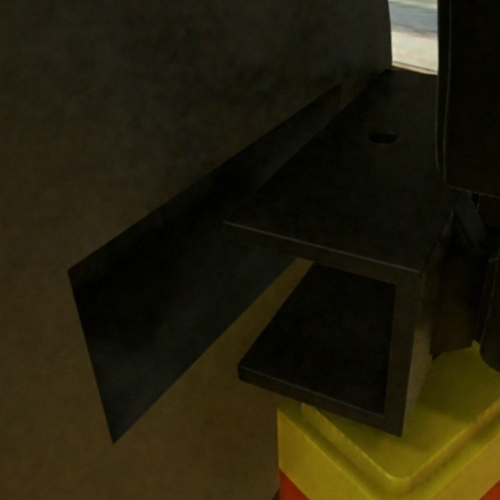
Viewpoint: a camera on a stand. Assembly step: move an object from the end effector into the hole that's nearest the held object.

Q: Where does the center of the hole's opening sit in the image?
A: (243, 235)
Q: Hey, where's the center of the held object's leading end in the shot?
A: (318, 198)
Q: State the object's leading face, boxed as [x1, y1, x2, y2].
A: [221, 63, 381, 380]
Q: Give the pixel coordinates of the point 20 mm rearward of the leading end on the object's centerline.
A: (410, 220)
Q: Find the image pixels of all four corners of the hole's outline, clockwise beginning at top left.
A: (67, 270), (341, 79), (337, 217), (111, 446)
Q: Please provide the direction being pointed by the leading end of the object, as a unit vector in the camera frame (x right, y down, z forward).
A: [-0.89, -0.22, 0.39]
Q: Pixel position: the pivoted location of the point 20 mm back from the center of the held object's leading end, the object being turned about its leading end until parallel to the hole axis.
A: (407, 225)
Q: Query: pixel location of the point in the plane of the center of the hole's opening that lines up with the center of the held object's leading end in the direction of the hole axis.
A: (303, 194)
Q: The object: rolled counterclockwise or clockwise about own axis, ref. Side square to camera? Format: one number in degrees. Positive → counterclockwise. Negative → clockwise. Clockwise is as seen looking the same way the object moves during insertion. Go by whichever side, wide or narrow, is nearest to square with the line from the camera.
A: 34
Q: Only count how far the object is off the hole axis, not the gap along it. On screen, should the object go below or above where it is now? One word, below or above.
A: below
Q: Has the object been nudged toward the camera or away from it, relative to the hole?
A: Away from it
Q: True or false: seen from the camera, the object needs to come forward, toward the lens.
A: True
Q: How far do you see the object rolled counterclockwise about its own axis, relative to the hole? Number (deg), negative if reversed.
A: 0
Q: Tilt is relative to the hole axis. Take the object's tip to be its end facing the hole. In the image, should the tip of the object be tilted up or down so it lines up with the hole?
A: up
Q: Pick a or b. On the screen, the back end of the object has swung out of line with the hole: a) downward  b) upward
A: b
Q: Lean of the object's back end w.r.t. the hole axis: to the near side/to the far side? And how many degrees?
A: 5 degrees to the far side
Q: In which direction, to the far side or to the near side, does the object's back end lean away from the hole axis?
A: Far side
